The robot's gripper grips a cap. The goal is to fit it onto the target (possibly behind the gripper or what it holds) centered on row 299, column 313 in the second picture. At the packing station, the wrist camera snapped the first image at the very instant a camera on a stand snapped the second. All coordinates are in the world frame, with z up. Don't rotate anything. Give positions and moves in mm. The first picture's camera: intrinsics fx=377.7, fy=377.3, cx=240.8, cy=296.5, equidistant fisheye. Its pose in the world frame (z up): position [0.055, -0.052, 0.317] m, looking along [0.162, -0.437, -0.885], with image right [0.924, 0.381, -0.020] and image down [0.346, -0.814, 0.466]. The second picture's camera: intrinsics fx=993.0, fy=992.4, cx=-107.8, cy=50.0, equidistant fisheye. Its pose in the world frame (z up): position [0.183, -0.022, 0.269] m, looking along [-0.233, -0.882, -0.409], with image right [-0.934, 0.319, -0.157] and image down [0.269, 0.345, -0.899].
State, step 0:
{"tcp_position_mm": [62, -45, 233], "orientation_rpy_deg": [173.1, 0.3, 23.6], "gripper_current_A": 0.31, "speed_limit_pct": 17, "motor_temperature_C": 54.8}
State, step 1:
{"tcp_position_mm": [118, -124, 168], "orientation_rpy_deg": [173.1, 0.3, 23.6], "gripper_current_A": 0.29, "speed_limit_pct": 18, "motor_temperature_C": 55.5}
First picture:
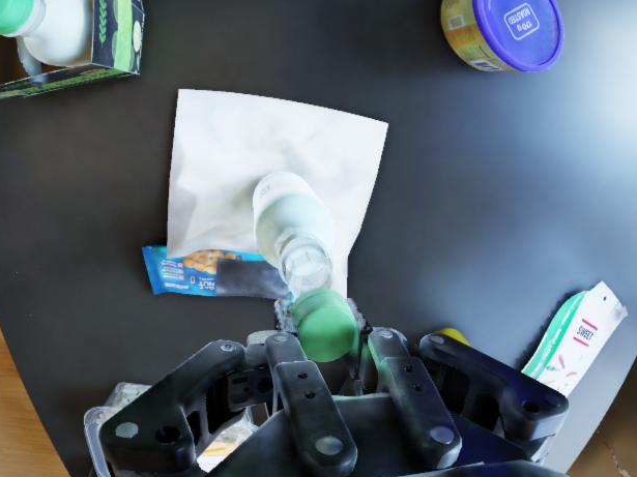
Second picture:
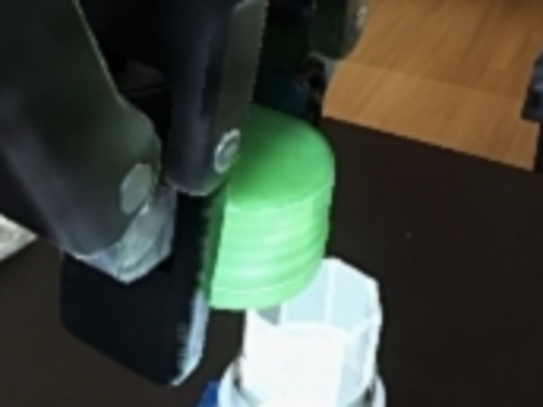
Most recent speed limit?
18%
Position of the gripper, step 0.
[62, -45, 233]
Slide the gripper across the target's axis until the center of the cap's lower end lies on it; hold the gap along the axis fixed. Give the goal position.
[111, -114, 168]
